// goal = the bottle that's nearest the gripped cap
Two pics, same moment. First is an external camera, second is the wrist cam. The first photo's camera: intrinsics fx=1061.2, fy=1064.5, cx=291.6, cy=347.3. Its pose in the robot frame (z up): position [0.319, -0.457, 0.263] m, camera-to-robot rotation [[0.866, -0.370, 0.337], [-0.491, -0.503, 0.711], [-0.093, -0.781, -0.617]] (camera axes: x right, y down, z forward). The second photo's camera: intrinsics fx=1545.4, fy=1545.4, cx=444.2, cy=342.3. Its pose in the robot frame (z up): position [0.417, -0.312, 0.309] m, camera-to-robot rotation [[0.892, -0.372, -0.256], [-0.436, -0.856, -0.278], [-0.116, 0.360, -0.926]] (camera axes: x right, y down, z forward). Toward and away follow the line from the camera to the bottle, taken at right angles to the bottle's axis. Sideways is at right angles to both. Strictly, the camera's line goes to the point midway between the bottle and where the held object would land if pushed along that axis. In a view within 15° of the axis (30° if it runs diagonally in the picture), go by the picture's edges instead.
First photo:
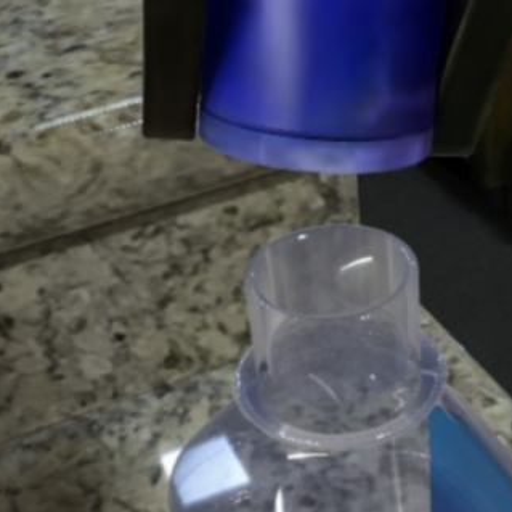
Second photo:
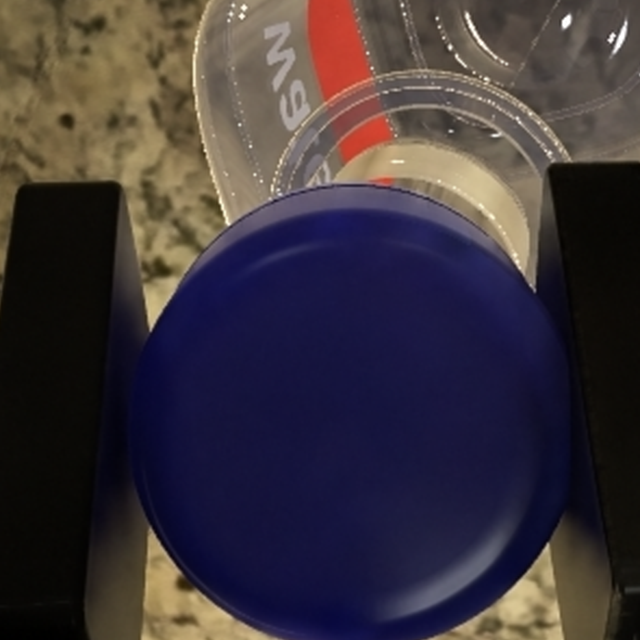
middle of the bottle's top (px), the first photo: (330, 271)
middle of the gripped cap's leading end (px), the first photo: (314, 139)
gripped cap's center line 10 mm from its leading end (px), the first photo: (320, 62)
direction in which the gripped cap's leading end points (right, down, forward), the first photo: [-0.07, 0.90, 0.44]
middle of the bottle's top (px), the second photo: (399, 292)
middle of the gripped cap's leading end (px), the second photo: (354, 375)
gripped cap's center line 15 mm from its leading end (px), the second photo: (356, 416)
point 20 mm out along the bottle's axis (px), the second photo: (363, 375)
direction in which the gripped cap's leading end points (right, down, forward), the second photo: [-0.06, -0.17, 0.98]
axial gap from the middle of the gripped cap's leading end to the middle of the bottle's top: 20.8 mm
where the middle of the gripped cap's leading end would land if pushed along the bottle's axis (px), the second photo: (393, 289)
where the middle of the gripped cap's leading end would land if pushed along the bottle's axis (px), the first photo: (326, 270)
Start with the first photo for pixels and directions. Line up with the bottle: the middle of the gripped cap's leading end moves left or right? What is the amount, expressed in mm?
0.6 mm right
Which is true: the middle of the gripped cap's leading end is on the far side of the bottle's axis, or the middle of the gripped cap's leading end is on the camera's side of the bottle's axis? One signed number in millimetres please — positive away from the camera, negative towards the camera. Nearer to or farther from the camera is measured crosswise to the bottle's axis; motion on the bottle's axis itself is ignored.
0.3
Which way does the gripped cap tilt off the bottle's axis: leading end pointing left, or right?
left
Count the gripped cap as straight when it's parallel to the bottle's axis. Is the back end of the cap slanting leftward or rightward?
It slants rightward.
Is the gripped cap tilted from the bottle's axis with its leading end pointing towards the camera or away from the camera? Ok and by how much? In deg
12° towards
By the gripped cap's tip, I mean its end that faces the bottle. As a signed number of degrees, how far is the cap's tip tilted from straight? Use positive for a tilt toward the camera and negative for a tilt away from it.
+12°
